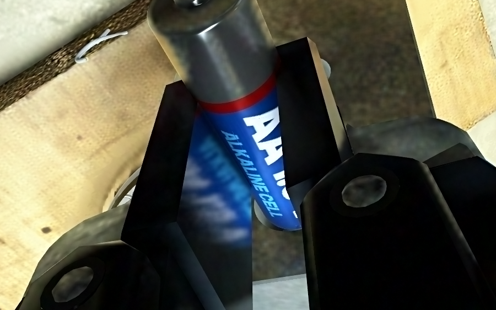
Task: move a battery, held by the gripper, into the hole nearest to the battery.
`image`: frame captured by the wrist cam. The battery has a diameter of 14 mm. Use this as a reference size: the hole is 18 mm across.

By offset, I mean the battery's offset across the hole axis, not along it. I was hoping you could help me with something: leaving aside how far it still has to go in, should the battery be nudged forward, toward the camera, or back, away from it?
back
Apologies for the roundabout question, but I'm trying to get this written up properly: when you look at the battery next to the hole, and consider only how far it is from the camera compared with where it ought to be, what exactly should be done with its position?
Move it farther from the camera
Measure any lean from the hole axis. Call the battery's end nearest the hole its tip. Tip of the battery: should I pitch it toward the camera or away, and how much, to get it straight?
Toward, 7.7°
